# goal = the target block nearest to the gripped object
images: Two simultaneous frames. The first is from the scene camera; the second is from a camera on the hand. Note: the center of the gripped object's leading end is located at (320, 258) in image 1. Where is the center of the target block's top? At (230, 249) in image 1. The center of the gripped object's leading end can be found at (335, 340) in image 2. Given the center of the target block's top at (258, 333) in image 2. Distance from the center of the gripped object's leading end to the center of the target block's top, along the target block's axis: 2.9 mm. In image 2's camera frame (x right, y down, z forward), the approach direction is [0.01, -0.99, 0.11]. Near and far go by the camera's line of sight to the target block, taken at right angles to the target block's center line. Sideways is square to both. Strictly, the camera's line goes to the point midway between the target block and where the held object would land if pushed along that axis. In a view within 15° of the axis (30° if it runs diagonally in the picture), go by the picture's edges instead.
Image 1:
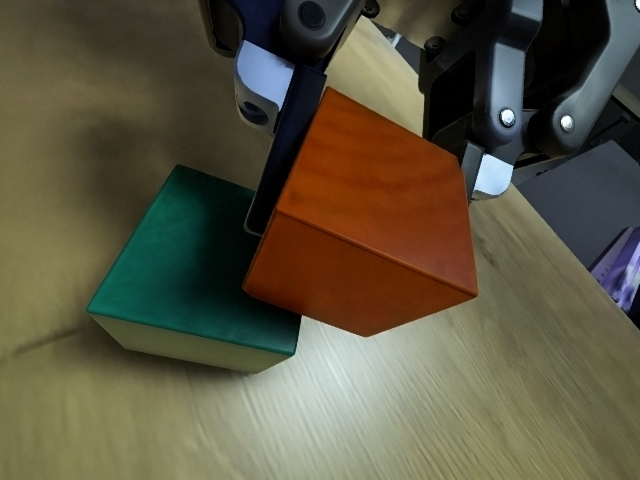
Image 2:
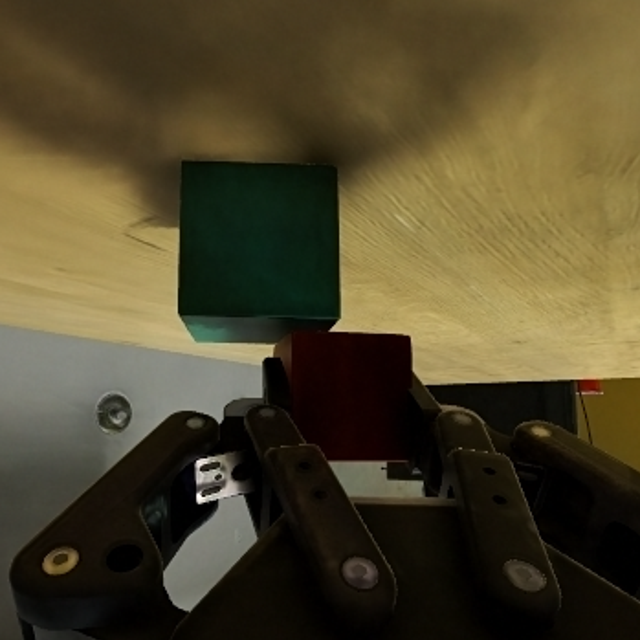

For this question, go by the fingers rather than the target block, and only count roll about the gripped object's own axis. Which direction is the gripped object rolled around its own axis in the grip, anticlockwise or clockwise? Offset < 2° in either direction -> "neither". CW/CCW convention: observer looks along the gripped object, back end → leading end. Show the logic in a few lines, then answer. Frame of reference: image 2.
Across its leading end, its midline runs from (280, 338) to (388, 342)
Square in the fingers, that would run from (280, 339) to (390, 341)
So it's rolled about 6° clockwise
Final answer: clockwise
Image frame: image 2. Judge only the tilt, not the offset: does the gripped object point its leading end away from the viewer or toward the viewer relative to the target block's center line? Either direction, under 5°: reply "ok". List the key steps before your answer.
If it were straight, the gripped object would be seen about 81° from end-on
It's seen about 81° from end-on
Its back end leans 81 - 81 = 0°
Final answer: ok
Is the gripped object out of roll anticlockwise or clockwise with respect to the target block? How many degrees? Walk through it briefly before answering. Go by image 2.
Across its leading end, its midline runs from (280, 338) to (388, 342)
Matched to the target block, that would run from (280, 339) to (390, 341)
So it's rolled about 5° clockwise
Final answer: clockwise, 5°
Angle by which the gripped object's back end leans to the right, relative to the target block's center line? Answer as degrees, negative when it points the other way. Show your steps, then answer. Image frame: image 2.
Leading end at (335, 340)
30 mm back along its center line: (335, 427)
If it were straight, that would be at (336, 427)
The difference has a component of 0.3 px to the left
At about 2.96 px/mm, that's 0.3 / 2.96 = 0.1 mm
Its back end leans asin(0.1 / 30) = 0° that way
Final answer: 0
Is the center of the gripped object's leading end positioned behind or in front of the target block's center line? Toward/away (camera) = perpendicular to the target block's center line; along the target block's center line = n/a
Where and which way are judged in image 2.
in front
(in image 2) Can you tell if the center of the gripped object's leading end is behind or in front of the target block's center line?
in front
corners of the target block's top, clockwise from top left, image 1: (176, 160), (320, 212), (296, 357), (80, 311)
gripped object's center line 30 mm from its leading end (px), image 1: (369, 204)
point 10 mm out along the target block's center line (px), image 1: (234, 232)
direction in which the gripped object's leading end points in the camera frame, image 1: [-0.37, 0.47, 0.80]
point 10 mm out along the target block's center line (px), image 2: (257, 361)
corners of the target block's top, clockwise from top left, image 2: (176, 316), (342, 319), (317, 345), (194, 343)
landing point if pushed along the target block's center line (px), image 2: (335, 332)
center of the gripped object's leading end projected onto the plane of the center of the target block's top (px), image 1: (317, 262)
